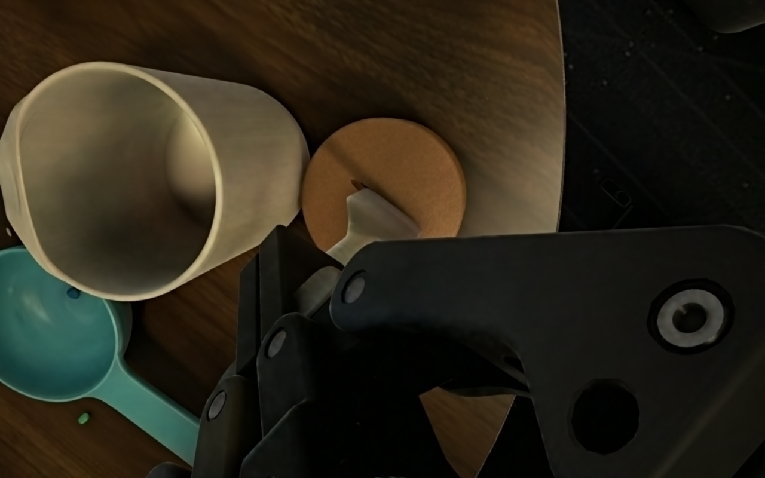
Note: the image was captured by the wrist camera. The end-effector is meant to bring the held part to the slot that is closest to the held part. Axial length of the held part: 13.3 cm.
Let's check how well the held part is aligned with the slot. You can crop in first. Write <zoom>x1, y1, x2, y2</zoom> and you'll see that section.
<zoom>290, 120, 460, 290</zoom>
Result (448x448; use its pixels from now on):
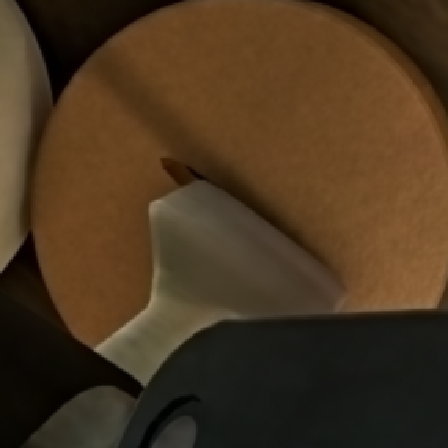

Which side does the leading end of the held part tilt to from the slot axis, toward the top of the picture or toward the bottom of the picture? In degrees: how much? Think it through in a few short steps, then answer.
Leading end at (272, 237)
50 mm back along its center line: (206, 296)
If it were straight, that would be at (210, 291)
The difference has a component of 5.4 px toward the bottom of the picture
At about 7.51 px/mm, that's 5.4 / 7.51 = 0.7 mm
Its back end leans asin(0.7 / 50) = 1° that way, so its leading end points toward the top of the picture
Answer: up, 1°

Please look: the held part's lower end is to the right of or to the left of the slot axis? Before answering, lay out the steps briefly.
Leading end at (272, 237), slot at (237, 216)
Gap along the axis ≈ 2.1 mm
Pushed straight in, it lands at (275, 235)
Its miss has a component of 37.3 px right
Scale that way ≈ 5.96 px/mm
Offset = 37.3 / 5.96 = 6.3 mm
Answer: right

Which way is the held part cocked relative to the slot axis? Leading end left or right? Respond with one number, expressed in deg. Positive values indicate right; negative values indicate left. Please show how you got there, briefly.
Leading end at (272, 237)
50 mm back along its center line: (206, 296)
If it were straight, that would be at (210, 291)
The difference has a component of 4.3 px left
At about 7.45 px/mm, that's 4.3 / 7.45 = 0.6 mm
Its back end leans asin(0.6 / 50) = 1° that way, so its leading end points right
Answer: 1

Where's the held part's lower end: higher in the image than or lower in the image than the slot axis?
lower

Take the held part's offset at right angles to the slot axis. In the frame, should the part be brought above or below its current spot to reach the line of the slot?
Above

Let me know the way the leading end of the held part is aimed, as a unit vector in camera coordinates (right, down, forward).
[0.19, -0.21, 0.96]

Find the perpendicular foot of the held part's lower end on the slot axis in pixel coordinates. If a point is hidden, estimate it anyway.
(235, 218)
